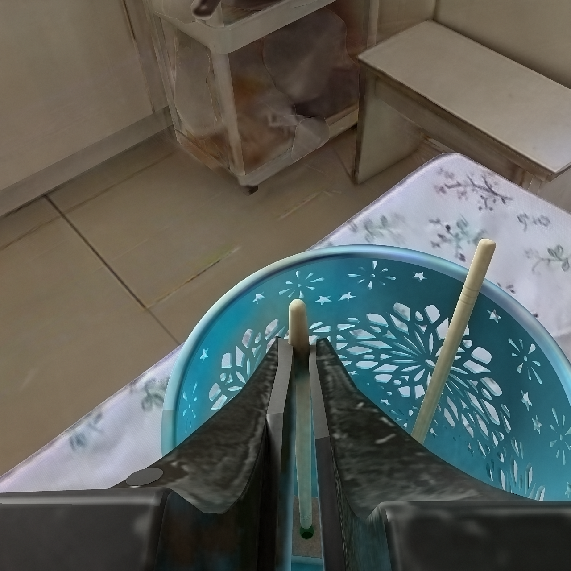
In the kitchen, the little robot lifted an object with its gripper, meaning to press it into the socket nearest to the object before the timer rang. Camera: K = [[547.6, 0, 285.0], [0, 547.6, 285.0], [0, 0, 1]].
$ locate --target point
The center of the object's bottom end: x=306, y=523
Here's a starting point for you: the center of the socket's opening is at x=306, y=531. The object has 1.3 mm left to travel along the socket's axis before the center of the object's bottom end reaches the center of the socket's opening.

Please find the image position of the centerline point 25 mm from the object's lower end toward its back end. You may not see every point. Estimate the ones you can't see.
x=305, y=509
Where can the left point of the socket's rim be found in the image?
x=299, y=531
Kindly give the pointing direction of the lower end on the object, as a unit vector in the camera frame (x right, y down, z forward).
[0.04, 0.60, 0.80]
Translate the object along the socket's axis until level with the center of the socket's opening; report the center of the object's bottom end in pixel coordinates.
x=306, y=524
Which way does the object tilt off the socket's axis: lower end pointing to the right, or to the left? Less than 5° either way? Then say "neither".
neither
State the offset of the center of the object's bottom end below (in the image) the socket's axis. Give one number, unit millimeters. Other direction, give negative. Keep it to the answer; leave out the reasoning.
-3.5
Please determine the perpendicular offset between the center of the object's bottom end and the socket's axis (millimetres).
3.5 mm
